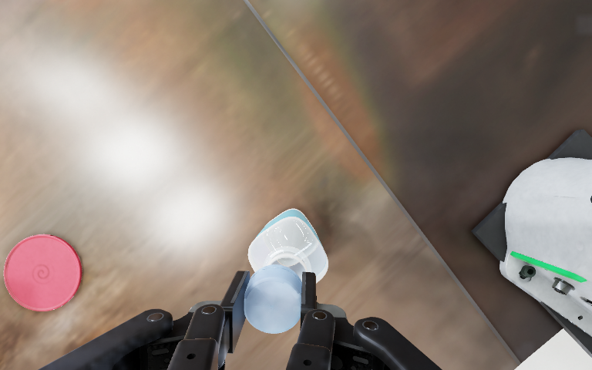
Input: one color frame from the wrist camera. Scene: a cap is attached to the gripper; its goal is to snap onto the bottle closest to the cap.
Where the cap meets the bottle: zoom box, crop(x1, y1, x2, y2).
crop(210, 230, 340, 360)
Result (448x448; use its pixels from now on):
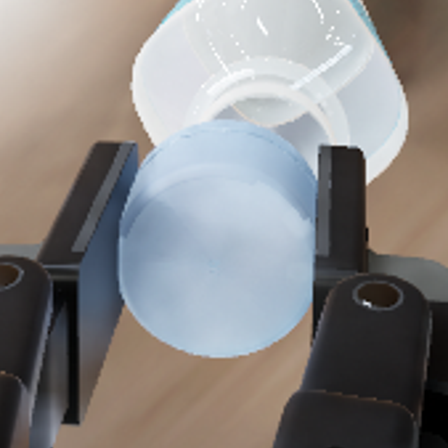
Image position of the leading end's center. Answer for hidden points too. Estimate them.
(226, 210)
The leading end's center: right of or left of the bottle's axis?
left
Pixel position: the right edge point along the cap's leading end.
(323, 225)
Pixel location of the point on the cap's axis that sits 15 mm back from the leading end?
(216, 262)
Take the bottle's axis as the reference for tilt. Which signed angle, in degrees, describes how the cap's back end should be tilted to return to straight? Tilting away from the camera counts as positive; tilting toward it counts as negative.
-9°
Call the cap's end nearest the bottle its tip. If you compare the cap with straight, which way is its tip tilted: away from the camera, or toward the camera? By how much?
Toward the camera, 9 degrees
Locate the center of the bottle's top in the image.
(262, 168)
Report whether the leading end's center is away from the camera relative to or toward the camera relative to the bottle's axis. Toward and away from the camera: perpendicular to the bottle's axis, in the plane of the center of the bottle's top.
away
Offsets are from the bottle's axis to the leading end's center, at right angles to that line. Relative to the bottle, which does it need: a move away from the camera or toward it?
toward
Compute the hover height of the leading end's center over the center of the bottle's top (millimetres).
17 mm
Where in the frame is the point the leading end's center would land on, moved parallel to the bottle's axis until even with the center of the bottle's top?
(233, 176)
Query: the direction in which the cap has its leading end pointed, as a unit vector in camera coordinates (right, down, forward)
[0.03, -0.15, 0.99]
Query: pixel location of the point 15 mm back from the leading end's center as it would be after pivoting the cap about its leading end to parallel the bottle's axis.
(219, 247)
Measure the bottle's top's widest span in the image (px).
154 px
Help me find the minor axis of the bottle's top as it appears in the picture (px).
150 px
